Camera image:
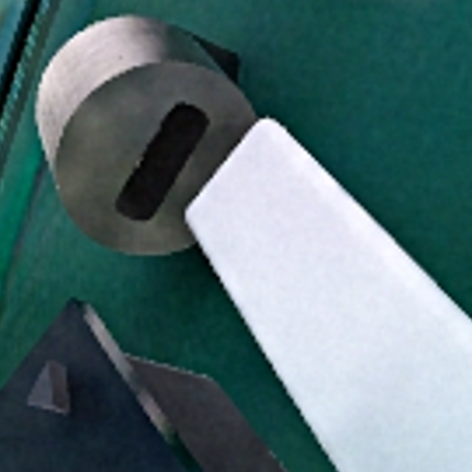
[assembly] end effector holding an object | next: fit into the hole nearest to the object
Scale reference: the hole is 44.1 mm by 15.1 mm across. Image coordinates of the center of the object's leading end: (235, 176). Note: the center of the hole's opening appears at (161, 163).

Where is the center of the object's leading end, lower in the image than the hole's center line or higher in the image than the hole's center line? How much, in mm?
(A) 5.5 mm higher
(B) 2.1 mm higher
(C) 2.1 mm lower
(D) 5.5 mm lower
A
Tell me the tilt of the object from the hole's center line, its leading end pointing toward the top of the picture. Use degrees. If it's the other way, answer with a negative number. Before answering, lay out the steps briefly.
Leading end at (235, 176)
50 mm back along its center line: (296, 256)
If it were straight, that would be at (297, 260)
The difference has a component of 4.6 px toward the top of the picture
At about 3.23 px/mm, that's 4.6 / 3.23 = 1.4 mm
Its tail end leans asin(1.4 / 50) = 2° that way, so its leading end points toward the bottom of the picture
=> -2
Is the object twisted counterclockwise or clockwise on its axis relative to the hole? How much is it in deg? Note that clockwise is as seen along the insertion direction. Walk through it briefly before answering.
Across its leading end, its midline runs from (194, 227) to (278, 123)
Matched to the hole, that would run from (202, 231) to (270, 119)
So it's rolled about 8° clockwise
=> 8 degrees clockwise
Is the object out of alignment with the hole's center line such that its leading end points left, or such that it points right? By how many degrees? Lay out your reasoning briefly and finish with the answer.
Leading end at (235, 176)
50 mm back along its center line: (296, 256)
If it were straight, that would be at (297, 260)
The difference has a component of 1.1 px left
At about 3.7 px/mm, that's 1.1 / 3.7 = 0.3 mm
Its tail end leans asin(0.3 / 50) = 0° that way
=> 0 degrees
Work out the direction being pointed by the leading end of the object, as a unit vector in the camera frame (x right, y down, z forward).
[-0.38, -0.35, 0.86]
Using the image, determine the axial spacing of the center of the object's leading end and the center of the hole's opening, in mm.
27.0
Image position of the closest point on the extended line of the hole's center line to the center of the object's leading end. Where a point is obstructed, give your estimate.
(183, 201)
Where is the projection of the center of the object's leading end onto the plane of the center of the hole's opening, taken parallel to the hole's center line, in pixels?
(209, 140)
